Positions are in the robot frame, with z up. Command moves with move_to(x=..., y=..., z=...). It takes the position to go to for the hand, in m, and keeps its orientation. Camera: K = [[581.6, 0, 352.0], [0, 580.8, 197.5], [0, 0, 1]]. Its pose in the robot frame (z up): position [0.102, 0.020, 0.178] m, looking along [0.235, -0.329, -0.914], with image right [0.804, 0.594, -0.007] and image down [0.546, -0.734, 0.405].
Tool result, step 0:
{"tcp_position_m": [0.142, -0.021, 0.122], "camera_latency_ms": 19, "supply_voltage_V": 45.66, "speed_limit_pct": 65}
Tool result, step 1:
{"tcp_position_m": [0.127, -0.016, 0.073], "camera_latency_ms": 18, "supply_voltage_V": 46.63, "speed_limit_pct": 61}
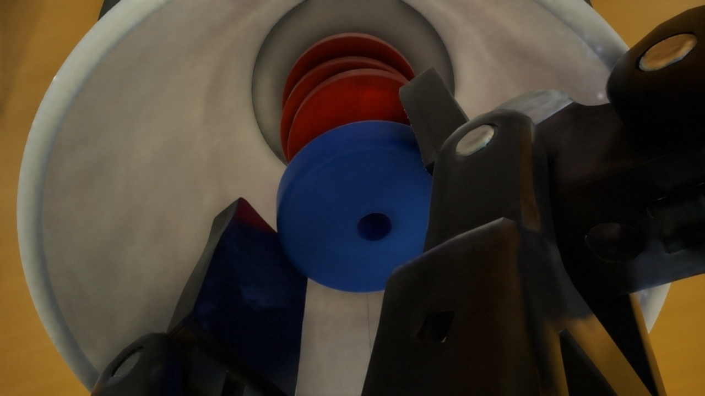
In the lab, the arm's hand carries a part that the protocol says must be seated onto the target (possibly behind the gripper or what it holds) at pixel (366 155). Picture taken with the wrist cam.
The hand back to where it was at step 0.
move_to(x=0.142, y=-0.021, z=0.122)
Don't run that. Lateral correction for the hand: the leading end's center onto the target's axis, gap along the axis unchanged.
move_to(x=0.126, y=-0.014, z=0.073)
